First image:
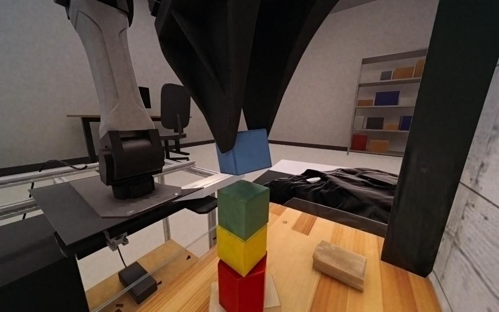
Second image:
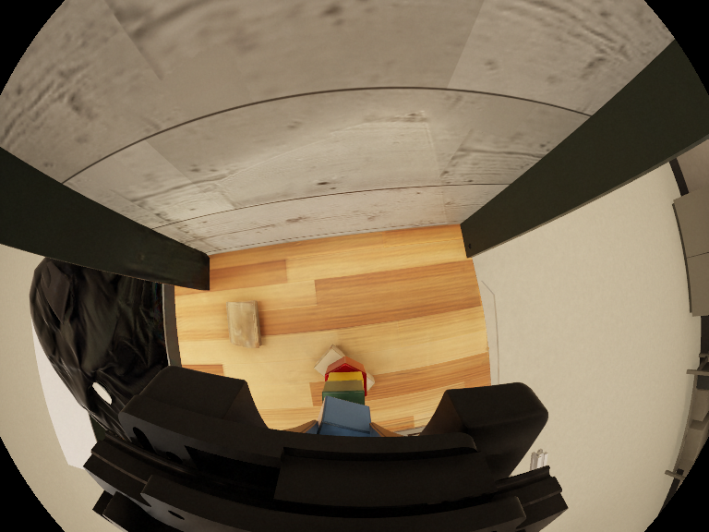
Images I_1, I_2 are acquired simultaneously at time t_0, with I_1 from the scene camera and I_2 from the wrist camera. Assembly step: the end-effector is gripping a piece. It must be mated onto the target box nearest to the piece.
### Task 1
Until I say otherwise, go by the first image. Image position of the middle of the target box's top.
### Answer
(244, 188)
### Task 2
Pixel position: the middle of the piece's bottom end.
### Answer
(245, 170)
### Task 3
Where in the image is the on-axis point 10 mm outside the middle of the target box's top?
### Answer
(244, 175)
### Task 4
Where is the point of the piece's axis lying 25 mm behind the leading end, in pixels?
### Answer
(239, 137)
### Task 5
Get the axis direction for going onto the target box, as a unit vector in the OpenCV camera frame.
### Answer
[-0.01, 0.97, 0.22]
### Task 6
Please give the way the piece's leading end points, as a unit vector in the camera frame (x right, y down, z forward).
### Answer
[0.16, 0.99, 0.05]
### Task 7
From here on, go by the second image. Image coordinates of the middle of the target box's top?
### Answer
(343, 410)
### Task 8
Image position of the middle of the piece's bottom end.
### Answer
(341, 418)
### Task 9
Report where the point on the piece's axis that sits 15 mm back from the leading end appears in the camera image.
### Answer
(340, 433)
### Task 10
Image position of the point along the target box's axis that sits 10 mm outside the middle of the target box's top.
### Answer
(343, 415)
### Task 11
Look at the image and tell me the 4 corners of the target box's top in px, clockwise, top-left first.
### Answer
(321, 391), (364, 390), (365, 427), (323, 428)
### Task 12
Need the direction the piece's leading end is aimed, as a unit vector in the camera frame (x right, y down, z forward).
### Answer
[-0.01, -0.09, 1.00]
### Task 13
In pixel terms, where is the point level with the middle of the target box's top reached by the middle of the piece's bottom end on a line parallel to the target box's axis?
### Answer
(341, 411)
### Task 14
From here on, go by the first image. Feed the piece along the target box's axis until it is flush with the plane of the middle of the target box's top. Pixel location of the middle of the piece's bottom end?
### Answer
(245, 187)
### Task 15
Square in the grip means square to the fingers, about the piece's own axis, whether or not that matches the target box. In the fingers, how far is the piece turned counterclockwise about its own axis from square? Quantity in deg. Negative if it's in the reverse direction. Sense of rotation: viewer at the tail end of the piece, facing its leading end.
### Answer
-15
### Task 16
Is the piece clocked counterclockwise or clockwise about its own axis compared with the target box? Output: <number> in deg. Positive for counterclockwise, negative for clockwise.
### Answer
-19
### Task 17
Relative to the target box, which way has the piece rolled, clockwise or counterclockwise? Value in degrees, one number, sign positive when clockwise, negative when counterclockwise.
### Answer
19
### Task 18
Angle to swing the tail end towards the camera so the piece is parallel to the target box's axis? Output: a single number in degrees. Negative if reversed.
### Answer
10
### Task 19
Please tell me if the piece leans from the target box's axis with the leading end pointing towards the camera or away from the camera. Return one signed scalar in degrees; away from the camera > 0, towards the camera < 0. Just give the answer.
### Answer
-10
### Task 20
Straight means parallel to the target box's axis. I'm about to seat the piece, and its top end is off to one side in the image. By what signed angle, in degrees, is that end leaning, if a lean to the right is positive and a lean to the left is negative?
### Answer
-10°
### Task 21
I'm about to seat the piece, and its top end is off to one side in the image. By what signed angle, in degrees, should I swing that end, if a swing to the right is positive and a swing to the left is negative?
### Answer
10°
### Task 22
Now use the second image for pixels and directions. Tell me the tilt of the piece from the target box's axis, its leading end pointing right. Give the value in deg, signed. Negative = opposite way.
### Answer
0
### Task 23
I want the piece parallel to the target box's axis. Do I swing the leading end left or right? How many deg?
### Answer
0°
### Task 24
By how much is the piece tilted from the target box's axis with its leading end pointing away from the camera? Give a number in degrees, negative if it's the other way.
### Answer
-14
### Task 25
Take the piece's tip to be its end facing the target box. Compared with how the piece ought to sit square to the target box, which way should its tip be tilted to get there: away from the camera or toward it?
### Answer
Away from the camera
